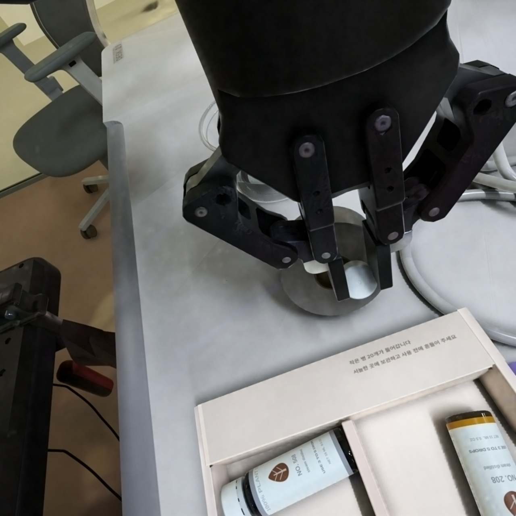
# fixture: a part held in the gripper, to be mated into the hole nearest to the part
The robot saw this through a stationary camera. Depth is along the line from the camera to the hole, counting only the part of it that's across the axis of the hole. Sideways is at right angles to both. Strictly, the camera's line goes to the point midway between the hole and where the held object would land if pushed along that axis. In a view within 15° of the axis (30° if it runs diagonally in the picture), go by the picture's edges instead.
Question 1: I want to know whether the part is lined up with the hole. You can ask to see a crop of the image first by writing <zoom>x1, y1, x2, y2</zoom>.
<zoom>260, 190, 400, 330</zoom>
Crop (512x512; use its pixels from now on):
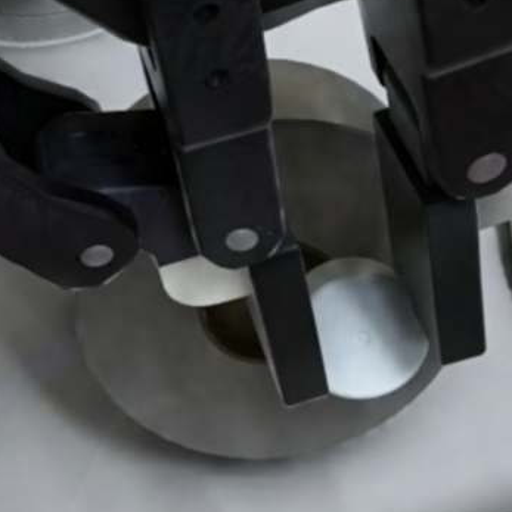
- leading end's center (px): [349, 319]
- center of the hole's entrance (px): [271, 303]
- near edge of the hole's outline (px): [250, 248]
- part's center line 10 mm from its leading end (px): [362, 337]
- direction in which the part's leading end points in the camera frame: [0.08, -0.24, 0.97]
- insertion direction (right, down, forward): [0.04, -0.48, 0.88]

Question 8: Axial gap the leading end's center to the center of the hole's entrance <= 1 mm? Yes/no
no
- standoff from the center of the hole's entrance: 14.5 mm
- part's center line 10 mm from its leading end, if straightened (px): [363, 352]
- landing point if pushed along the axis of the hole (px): [331, 276]

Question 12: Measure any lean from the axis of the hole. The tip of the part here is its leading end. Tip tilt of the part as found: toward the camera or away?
As found, the tip is tilted 14° away from the camera.

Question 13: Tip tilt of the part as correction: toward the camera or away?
As correction, the tip should be tilted 14° toward the camera.

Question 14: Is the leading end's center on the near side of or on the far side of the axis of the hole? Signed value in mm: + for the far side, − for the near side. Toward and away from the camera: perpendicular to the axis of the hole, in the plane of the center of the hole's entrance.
-1.3

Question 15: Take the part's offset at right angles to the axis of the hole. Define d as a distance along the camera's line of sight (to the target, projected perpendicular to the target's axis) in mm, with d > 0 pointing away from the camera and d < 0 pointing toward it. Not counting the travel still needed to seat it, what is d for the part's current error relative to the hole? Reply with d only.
-1.3
